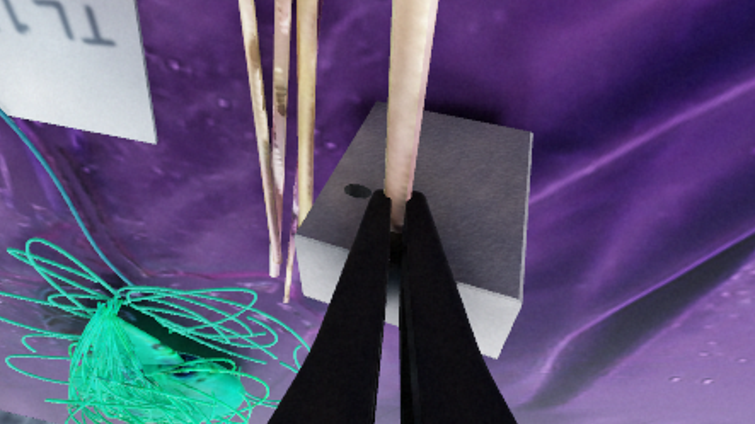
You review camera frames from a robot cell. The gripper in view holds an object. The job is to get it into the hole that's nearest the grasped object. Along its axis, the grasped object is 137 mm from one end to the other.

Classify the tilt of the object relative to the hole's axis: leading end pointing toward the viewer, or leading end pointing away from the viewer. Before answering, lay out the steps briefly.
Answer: If it were straight, the object would be seen about 40° from end-on
It's seen about 21° from end-on
Its rear end leans 40 - 21 = 19° toward the viewer, so its leading end points away from the viewer
Answer: Away

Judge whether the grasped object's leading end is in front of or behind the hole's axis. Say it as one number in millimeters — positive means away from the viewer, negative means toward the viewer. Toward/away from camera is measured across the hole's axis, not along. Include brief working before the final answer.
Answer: Leading end at (394, 226), hole at (357, 191)
Gap along the axis ≈ 1.0 mm
Pushed straight in, it lands at (394, 229)
Its miss has a component of 36.7 px toward the viewer
Scale that way ≈ 3.38 px/mm
Offset = 36.7 / 3.38 = 10.9 mm
Answer: -10.9
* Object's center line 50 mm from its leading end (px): (409, 58)
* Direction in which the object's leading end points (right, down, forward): [0.01, 0.52, 0.85]
